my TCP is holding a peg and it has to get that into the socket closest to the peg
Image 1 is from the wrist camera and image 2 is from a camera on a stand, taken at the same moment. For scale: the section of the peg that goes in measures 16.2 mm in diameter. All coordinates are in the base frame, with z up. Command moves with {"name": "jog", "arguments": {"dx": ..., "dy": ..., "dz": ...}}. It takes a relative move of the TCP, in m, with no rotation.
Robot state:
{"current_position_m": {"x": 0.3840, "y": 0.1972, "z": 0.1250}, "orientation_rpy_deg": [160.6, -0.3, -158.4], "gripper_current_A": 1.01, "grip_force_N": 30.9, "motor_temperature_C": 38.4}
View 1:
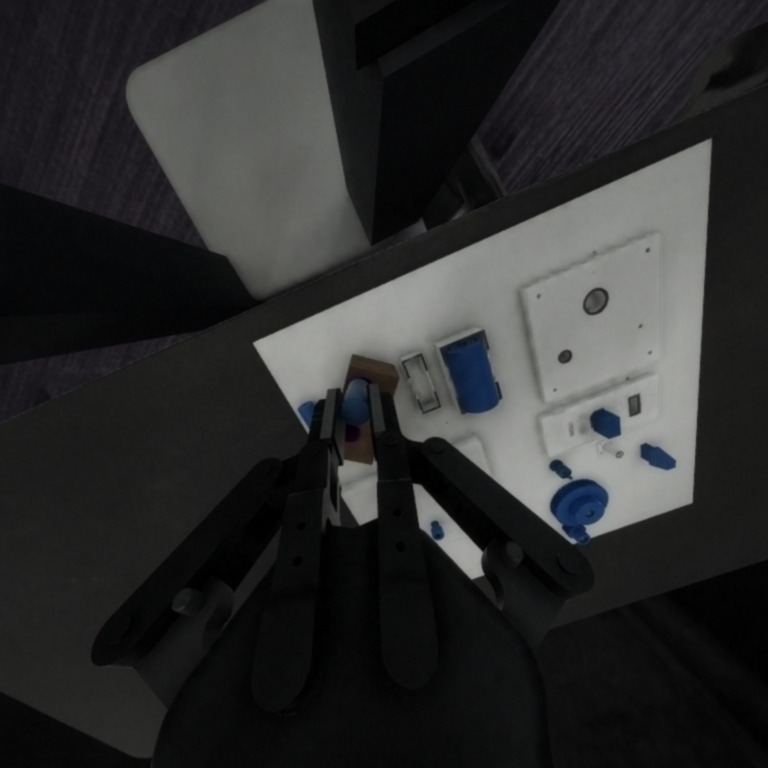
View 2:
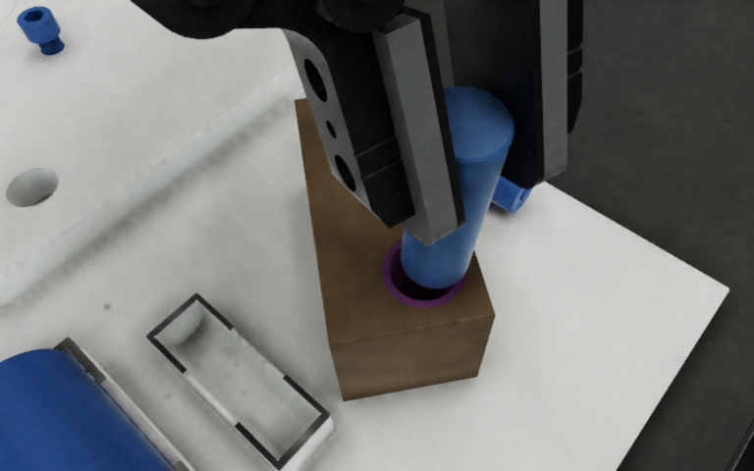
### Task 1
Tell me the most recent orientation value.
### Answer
[160.6, -0.3, -158.4]

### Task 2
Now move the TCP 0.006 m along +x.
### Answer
{"name": "jog", "arguments": {"dx": 0.0060, "dy": 0.0000, "dz": 0.0000}}

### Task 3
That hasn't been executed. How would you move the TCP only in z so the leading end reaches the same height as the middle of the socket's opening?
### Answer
{"name": "jog", "arguments": {"dx": 0.0000, "dy": 0.0000, "dz": -0.0042}}
